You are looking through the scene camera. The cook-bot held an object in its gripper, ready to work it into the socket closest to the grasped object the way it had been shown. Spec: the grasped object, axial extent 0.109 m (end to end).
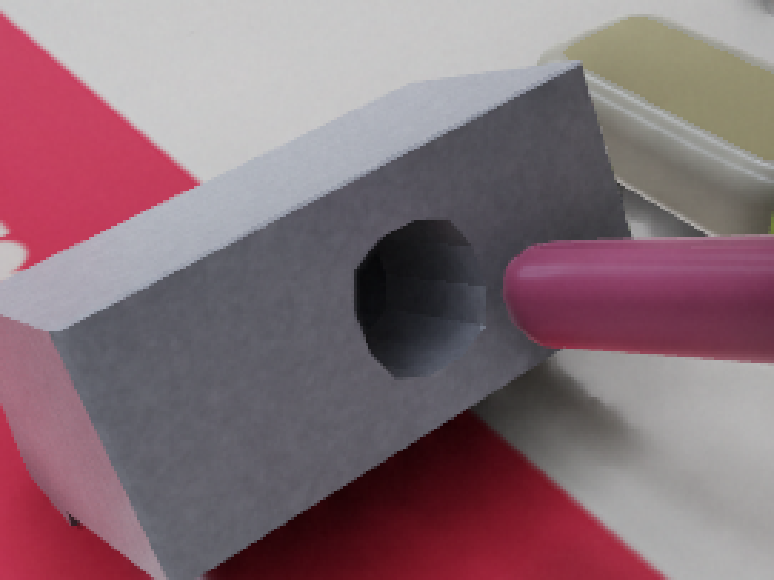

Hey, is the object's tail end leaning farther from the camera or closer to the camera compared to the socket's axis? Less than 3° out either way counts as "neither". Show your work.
If it were straight, the object would be seen about 38° from end-on
It's seen about 42° from end-on
Its tail end leans 42 - 38 = 4° farther from the camera, so its leading end points closer to the camera
So: farther

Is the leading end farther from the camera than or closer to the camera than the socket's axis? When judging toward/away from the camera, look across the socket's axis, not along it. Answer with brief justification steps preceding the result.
Leading end at (519, 292), socket at (422, 298)
Gap along the axis ≈ 2.9 mm
Pushed straight in, it lands at (502, 290)
Its miss has a component of 78.0 px farther from the camera
Scale that way ≈ 7.91 px/mm
Offset = 78.0 / 7.91 = 9.9 mm
So: farther

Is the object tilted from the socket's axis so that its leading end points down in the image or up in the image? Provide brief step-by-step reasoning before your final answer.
Leading end at (519, 292)
20 mm back along its center line: (672, 295)
If it were straight, that would be at (659, 309)
The difference has a component of 15.1 px up in the image
At about 11.28 px/mm, that's 15.1 / 11.28 = 1.3 mm
Its tail end leans asin(1.3 / 20) = 4° that way, so its leading end points down in the image
So: down
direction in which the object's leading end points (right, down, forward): [-0.54, -0.07, 0.84]
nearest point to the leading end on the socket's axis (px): (438, 301)
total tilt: 5°
